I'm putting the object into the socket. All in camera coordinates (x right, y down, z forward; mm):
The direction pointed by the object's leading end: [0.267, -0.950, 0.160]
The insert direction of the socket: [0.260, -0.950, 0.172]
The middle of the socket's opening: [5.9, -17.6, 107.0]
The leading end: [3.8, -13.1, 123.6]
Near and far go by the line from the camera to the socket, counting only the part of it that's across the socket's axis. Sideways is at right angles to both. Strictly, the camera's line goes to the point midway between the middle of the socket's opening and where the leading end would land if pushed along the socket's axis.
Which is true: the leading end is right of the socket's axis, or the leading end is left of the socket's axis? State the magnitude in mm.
Left, 1 mm
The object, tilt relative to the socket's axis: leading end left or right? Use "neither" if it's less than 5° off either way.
neither
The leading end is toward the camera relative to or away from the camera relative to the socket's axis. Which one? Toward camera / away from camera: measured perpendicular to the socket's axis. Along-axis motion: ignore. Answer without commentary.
Away
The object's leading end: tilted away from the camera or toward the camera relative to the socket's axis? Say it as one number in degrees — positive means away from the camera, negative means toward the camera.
-1
